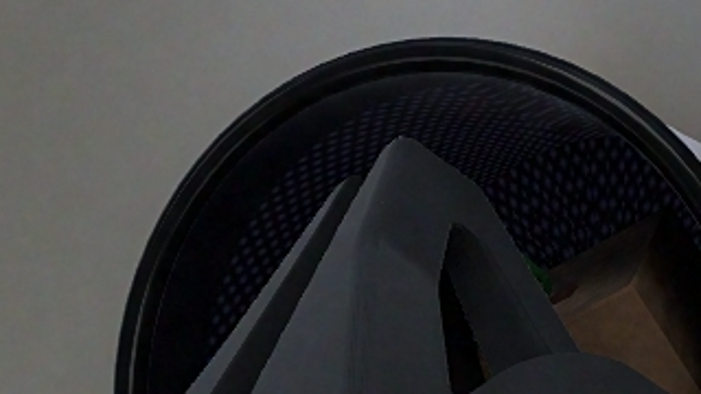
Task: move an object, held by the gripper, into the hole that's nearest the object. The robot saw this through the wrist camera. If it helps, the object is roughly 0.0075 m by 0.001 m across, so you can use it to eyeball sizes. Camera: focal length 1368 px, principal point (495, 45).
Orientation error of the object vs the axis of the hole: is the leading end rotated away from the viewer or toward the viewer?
Away

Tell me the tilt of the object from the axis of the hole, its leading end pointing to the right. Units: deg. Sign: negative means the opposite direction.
16

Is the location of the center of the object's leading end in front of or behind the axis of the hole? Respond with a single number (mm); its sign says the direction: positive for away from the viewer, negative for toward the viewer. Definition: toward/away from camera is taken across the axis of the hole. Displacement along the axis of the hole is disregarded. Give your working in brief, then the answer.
Leading end at (543, 300), hole at (542, 305)
Gap along the axis ≈ 1.4 mm
Pushed straight in, it lands at (549, 309)
Its miss has a component of 6.3 px toward the viewer
Scale that way ≈ 1.59 px/mm
Offset = 6.3 / 1.59 = 4.0 mm
=> -4.0
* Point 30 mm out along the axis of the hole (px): (423, 120)
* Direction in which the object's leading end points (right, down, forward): [0.70, 0.63, 0.34]
